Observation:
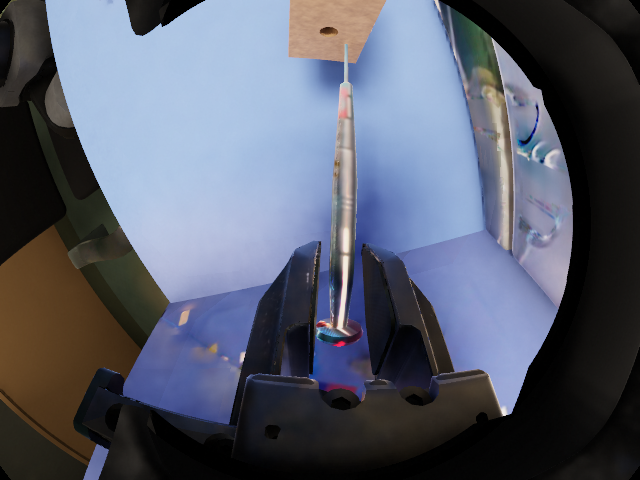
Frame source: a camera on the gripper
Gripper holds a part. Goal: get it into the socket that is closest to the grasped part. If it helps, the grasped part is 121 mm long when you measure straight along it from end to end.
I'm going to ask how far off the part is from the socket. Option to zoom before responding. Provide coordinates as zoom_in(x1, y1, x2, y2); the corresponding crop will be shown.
zoom_in(290, 10, 390, 110)
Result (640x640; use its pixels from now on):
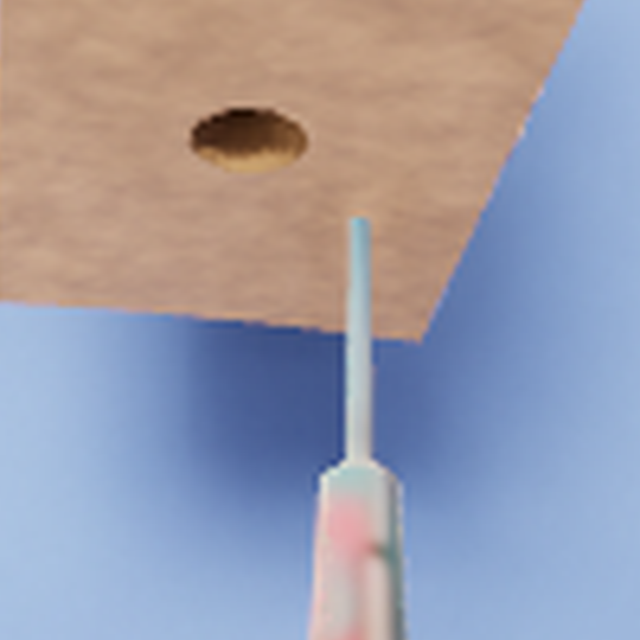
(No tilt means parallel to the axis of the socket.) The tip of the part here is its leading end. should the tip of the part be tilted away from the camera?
yes
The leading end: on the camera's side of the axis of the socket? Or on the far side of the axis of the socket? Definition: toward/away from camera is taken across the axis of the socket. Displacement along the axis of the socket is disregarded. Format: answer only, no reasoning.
Far side
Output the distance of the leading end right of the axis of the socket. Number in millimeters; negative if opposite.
+6.9
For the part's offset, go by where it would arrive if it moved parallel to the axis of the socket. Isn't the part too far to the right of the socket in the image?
Yes
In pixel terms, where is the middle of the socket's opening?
(248, 140)
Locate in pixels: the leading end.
(359, 221)
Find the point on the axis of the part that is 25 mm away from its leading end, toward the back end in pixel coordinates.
(359, 564)
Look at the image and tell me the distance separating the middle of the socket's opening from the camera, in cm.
11.4 cm
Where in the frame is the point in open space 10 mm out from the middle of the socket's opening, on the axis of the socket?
(244, 264)
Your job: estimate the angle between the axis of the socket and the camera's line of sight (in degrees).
50.3°
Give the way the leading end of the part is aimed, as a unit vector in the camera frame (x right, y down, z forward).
[0.02, -0.99, -0.17]
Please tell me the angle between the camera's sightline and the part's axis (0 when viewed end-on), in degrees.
58.2°
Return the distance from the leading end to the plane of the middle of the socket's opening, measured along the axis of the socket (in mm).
0.8 mm
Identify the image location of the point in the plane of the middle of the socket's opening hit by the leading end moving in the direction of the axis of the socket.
(359, 213)
